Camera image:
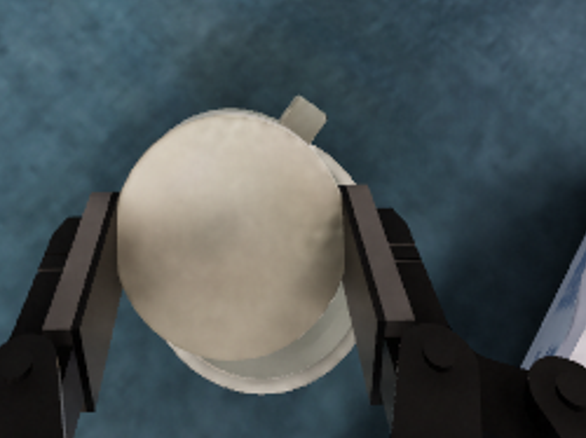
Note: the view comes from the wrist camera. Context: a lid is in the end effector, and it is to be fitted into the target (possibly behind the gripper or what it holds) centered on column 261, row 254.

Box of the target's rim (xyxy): [152, 141, 371, 382]
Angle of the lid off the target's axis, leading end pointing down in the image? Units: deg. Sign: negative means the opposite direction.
-12
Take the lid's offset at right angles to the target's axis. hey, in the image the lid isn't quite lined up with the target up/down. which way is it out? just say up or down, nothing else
up
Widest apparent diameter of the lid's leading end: 208 px
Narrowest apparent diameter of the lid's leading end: 200 px
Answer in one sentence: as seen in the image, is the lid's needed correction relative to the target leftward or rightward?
Its needed correction is rightward.
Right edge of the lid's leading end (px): (332, 211)
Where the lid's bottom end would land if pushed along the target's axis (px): (230, 201)
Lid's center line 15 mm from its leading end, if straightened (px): (232, 216)
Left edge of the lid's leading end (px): (131, 209)
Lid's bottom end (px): (231, 210)
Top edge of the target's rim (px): (259, 140)
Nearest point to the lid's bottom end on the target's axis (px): (268, 274)
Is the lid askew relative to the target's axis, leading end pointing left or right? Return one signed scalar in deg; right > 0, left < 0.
1
